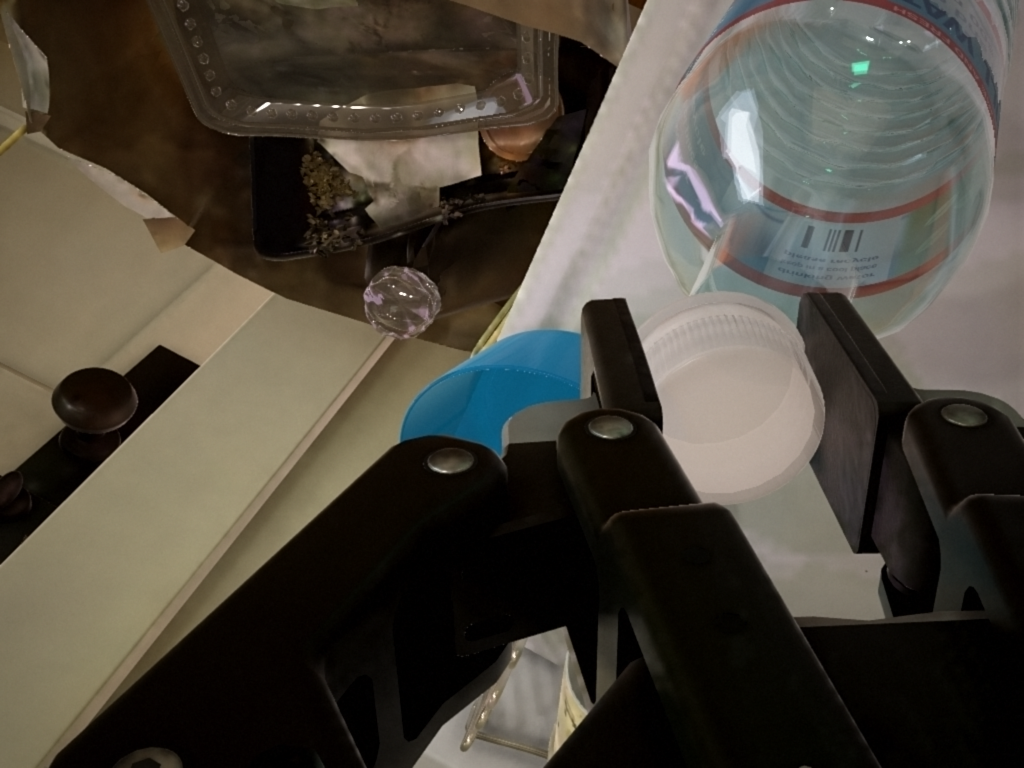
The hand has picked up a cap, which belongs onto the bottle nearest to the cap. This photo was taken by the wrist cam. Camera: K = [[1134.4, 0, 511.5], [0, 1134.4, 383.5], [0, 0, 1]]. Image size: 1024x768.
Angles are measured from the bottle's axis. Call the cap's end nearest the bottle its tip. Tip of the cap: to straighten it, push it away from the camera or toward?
Toward
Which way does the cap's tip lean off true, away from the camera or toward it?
Away
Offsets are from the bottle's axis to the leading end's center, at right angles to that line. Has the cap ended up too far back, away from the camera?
Yes
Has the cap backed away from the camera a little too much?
Yes
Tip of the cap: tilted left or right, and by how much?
Left by 20°
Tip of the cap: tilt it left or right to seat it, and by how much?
Right by 20°
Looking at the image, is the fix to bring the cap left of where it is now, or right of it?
The fix is to bring it right.
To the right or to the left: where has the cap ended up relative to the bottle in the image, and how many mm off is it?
To the left, 4 mm
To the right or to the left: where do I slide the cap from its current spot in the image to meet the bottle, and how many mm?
To the right, 4 mm
